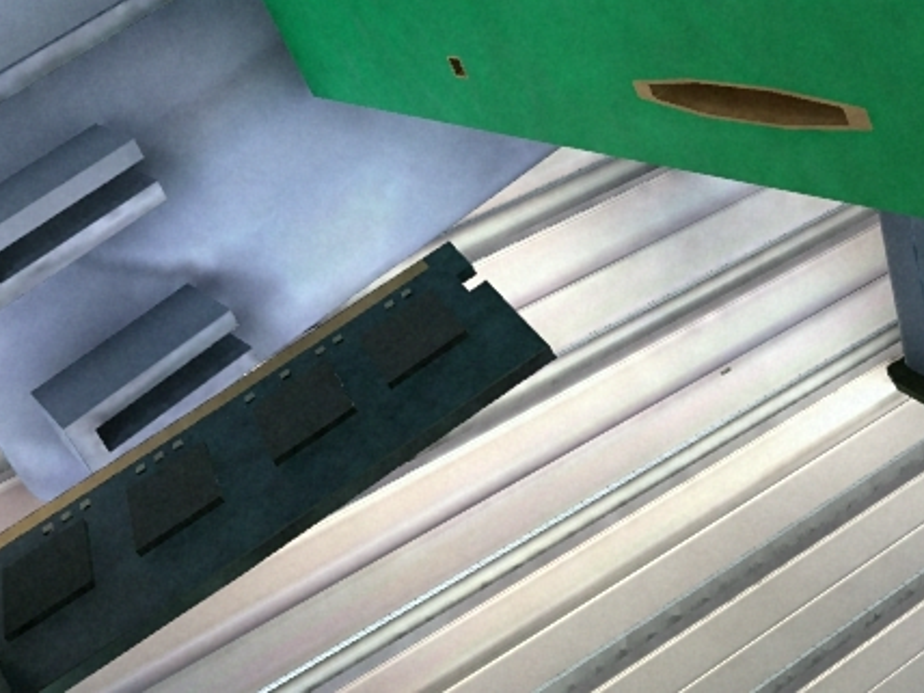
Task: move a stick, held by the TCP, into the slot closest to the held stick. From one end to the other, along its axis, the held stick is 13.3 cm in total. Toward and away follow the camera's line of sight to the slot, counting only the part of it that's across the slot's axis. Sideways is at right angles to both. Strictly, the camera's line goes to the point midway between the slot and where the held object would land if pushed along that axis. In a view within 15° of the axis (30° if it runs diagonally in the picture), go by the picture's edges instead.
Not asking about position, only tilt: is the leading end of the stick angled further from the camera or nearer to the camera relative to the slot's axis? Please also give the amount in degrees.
Nearer, 14 degrees
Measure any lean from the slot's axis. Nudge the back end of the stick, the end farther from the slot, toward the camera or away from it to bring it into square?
Toward the camera
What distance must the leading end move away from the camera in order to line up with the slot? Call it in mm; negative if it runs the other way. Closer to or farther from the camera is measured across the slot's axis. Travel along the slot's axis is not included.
2.5
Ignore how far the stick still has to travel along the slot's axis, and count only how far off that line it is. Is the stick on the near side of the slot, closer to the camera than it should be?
Yes
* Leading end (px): (498, 292)
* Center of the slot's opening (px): (740, 103)
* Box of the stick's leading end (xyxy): [450, 241, 557, 355]
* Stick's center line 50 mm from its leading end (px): (75, 572)
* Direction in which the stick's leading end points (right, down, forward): [0.83, -0.54, 0.11]
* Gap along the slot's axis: 38.3 mm
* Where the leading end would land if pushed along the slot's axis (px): (751, 98)
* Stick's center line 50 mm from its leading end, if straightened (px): (79, 613)
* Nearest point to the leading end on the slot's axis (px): (489, 295)
